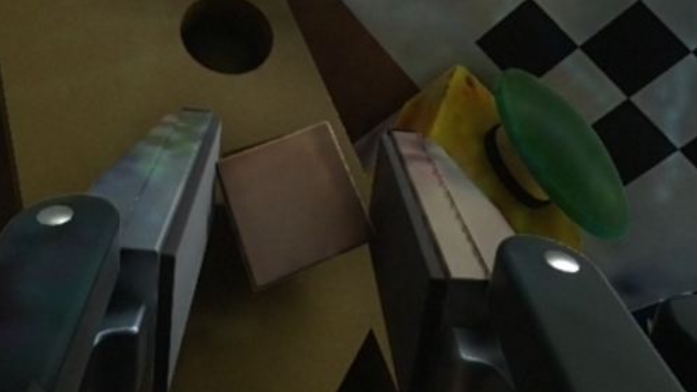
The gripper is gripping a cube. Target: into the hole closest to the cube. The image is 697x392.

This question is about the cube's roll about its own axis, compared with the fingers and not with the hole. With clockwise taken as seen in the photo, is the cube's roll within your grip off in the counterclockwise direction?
Yes
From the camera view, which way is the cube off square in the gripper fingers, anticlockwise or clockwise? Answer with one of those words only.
anticlockwise
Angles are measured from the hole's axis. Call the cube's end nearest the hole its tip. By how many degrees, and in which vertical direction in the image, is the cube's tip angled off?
8° up
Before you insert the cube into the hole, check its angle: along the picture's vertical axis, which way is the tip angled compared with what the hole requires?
Up
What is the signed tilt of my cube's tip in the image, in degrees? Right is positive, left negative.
13°
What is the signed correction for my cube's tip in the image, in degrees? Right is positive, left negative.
-13°
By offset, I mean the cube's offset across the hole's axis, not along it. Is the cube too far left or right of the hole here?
left
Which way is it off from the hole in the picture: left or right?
Left
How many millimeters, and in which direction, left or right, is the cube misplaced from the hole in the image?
1.5 mm, left
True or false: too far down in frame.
True
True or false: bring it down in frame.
False
